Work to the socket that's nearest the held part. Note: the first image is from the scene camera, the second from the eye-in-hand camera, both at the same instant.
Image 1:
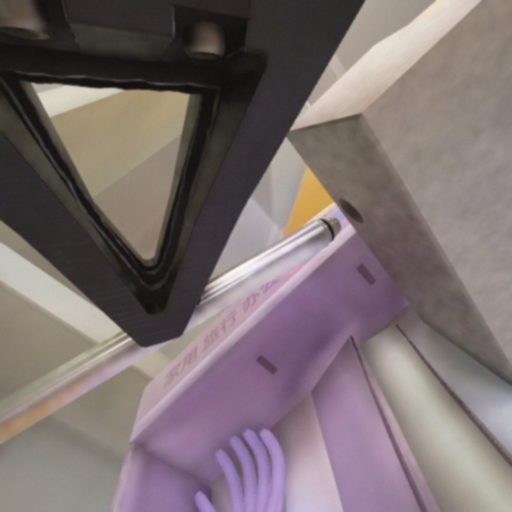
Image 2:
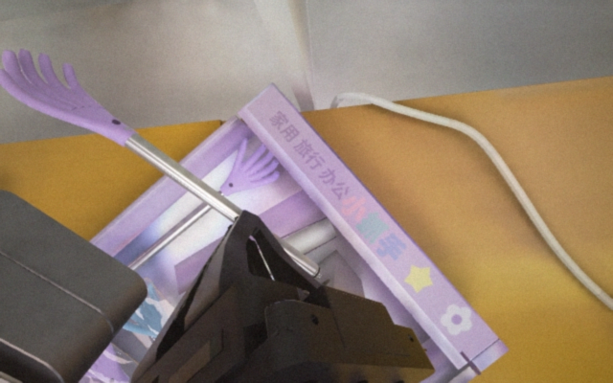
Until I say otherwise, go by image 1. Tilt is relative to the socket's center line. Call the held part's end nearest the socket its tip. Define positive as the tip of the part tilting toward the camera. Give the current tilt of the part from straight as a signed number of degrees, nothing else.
-18.0
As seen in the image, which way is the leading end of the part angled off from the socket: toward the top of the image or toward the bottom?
bottom
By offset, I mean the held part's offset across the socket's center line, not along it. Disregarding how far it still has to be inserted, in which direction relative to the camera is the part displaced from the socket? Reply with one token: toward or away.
away
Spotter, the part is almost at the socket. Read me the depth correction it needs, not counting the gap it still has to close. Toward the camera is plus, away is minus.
+2.1 mm
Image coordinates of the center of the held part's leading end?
(337, 223)
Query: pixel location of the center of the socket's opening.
(350, 211)
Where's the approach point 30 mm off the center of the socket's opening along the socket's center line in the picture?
(282, 273)
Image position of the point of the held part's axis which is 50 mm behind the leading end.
(204, 302)
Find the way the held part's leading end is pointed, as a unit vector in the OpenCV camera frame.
[0.85, -0.49, 0.21]
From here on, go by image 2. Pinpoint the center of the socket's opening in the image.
(323, 284)
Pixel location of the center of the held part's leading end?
(321, 276)
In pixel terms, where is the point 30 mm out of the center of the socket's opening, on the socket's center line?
(295, 249)
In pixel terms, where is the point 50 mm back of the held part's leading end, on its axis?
(261, 234)
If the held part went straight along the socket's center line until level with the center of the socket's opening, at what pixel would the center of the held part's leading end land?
(326, 282)
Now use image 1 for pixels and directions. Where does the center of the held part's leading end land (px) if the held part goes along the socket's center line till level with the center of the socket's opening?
(349, 212)
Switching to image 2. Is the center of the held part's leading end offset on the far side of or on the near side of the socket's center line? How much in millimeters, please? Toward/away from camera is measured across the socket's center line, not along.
Far side, 0.4 mm
